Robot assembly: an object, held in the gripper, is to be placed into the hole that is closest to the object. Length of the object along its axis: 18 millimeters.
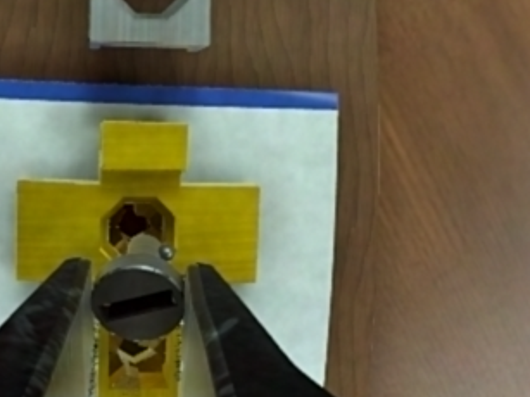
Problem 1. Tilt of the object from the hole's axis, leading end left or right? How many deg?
right, 9°

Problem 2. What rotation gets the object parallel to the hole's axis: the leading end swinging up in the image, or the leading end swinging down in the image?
down

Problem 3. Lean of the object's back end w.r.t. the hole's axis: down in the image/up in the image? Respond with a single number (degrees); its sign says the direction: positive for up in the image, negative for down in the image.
-21
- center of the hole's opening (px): x=139, y=235
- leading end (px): x=145, y=245

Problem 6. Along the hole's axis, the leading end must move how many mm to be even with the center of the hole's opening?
Hard to tell from nearly end-on: probably 5 to 18 mm. A side view would help.
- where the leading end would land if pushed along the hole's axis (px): x=139, y=234
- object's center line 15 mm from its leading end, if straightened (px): x=155, y=262
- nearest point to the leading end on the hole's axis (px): x=145, y=245
